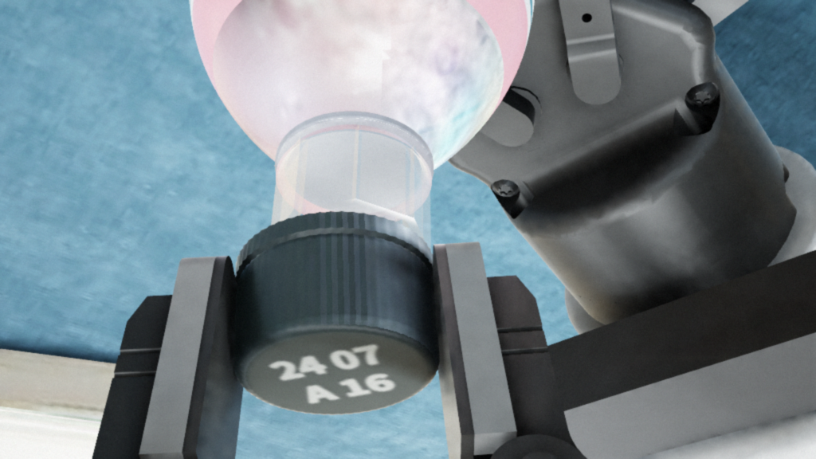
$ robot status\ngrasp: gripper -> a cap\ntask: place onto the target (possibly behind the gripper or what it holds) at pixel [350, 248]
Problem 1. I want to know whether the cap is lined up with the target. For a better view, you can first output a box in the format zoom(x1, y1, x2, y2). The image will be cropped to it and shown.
zoom(170, 99, 530, 459)
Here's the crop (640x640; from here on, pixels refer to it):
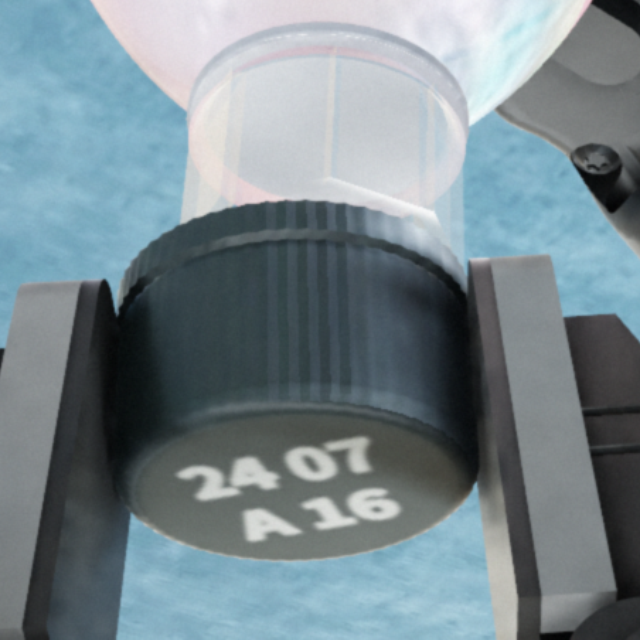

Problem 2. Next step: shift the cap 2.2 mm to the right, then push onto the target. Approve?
No. Tilt the cap's tail end 3.6 degrees to the left, pivoting on its leading end. Then make that move, and slide it straight on.

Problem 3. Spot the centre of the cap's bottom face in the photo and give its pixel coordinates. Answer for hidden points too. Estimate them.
x=295, y=301

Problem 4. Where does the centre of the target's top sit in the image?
x=321, y=266

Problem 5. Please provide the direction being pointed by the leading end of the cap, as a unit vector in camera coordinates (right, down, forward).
[-0.06, -0.82, 0.57]

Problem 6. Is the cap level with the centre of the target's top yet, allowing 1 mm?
no

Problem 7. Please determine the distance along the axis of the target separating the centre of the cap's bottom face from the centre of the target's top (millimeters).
4.1 mm

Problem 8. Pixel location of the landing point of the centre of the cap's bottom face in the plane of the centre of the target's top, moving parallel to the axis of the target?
x=297, y=263

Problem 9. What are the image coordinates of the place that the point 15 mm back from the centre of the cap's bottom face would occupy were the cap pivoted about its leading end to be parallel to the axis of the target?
x=286, y=451
